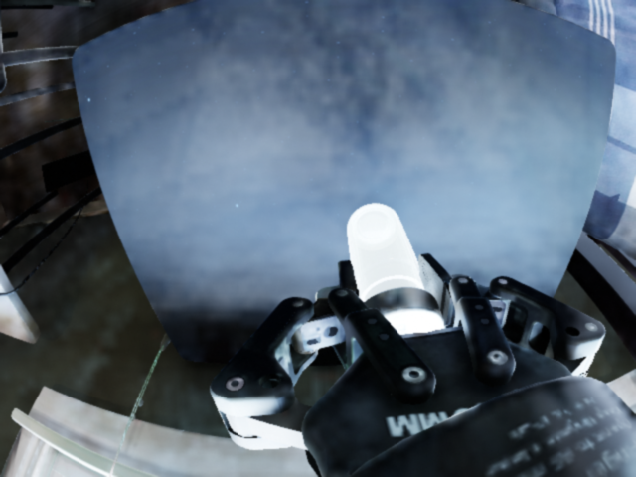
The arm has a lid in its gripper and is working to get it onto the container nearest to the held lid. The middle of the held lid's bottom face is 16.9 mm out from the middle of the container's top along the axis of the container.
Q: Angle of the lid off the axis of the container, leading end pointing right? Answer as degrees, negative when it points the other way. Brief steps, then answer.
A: Leading end at (396,316)
10 mm back along its center line: (399,332)
If it were straight, that would be at (399,331)
The difference has a component of 0.2 px right
At about 2.07 px/mm, that's 0.2 / 2.07 = 0.1 mm
Its tail end leans asin(0.1 / 10) = 1° that way, so its leading end points left
Final answer: -1
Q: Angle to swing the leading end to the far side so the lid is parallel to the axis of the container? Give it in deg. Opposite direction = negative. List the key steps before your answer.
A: If it were straight, the lid would be seen about 48° from end-on
It's seen about 54° from end-on
Its tail end leans 54 - 48 = 6° to the far side, so its leading end points to the near side
Final answer: 6
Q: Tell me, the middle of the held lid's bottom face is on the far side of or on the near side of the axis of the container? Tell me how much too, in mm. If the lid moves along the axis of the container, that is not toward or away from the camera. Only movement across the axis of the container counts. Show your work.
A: Leading end at (396,316), container at (393,302)
Gap along the axis ≈ 16.9 mm
Pushed straight on, it lands at (390,294)
Its miss has a component of 8.2 px to the near side
Scale that way ≈ 1.27 px/mm
Offset = 8.2 / 1.27 = 6.5 mm
Final answer: Near side, 6.5 mm
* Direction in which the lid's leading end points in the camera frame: [-0.01, -0.60, 0.80]
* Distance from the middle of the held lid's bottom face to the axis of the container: 6.5 mm
